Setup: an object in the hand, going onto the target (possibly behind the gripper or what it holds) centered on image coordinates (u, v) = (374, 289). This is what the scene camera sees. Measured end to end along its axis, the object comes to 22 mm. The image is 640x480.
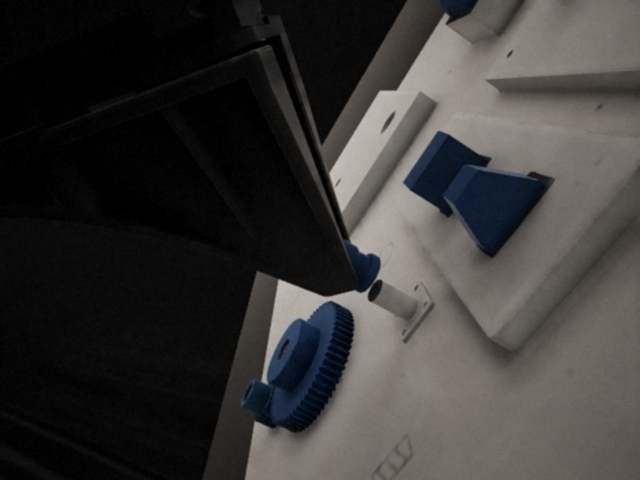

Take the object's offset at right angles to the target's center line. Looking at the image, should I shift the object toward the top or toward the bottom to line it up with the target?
Shift it toward the bottom of the image.
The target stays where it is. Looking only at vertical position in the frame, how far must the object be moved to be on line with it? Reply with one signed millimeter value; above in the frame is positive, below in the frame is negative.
-4 mm
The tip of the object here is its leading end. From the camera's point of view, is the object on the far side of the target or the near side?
The far side
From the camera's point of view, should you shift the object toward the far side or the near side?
The near side
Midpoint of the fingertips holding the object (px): [340, 281]
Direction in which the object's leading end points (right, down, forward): [0.86, 0.47, 0.21]
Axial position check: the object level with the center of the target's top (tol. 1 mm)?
No
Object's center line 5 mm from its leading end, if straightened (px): [357, 268]
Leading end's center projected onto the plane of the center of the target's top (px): [377, 279]
